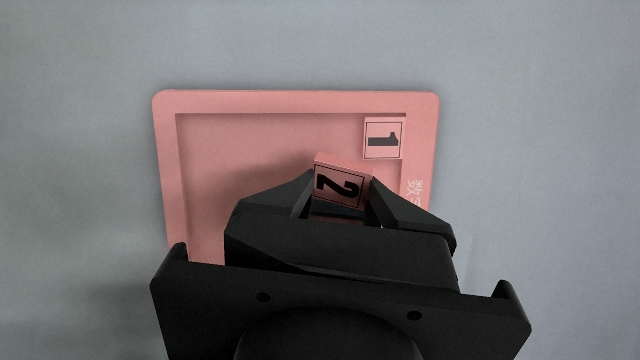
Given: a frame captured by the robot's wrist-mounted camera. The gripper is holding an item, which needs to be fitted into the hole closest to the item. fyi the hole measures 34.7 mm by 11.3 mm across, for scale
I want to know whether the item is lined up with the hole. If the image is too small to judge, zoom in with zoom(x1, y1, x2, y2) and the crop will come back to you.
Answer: zoom(290, 120, 410, 240)
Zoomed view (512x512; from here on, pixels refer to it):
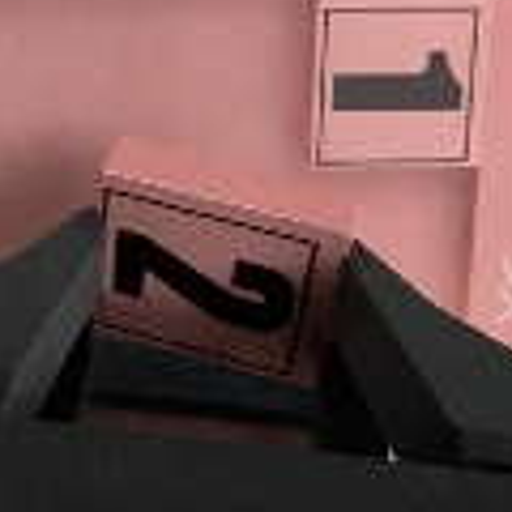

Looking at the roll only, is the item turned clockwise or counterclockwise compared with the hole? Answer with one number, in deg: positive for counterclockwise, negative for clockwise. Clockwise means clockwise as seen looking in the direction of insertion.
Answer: -11.4

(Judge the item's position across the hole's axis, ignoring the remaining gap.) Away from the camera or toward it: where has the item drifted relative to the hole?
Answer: Away from it

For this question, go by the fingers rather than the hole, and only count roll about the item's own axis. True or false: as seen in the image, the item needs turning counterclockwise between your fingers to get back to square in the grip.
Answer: True

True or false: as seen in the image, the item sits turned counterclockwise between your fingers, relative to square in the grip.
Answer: False
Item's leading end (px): [207, 339]
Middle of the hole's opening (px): [196, 383]
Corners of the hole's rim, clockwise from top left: [72, 334], [327, 364], [326, 433], [62, 402]
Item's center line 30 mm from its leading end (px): [231, 182]
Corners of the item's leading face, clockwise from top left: [105, 291], [324, 351], [313, 390], [90, 328]
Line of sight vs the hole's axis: 36.1°
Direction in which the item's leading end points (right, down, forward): [-0.06, 0.65, 0.76]
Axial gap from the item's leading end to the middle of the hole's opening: 6.8 mm
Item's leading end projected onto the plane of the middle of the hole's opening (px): [201, 370]
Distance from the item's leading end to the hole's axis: 2.2 mm
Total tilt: 0.7°
